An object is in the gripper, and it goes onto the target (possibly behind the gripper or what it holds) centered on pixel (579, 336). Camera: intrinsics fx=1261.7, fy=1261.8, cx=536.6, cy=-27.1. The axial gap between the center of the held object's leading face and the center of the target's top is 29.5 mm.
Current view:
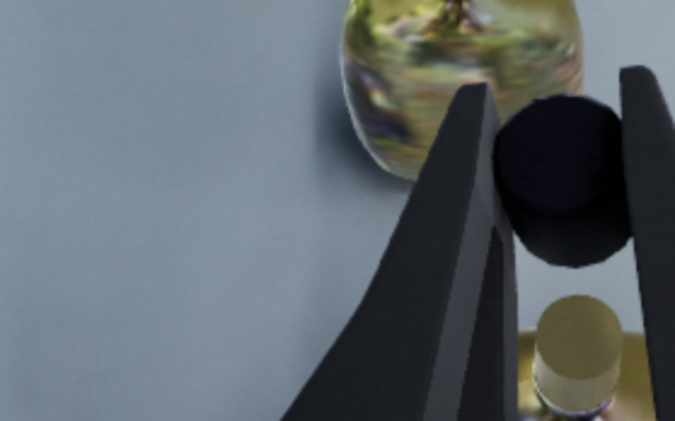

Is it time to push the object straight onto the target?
Not yet. Tilt the object's upper end 8.2° right and 3.3° to the far side, pivoting on its lower end. Move the object 1.3 mm right and 3.4 mm to the near side. Then slide it straight on.
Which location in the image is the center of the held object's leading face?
(576,206)
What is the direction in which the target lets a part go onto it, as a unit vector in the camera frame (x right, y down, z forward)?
[0.00, 0.61, 0.79]
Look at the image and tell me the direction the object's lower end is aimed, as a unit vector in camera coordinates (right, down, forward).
[0.15, 0.57, 0.81]
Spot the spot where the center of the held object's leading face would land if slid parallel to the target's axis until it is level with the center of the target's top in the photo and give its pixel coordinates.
(570,310)
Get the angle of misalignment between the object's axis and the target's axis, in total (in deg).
8.8°
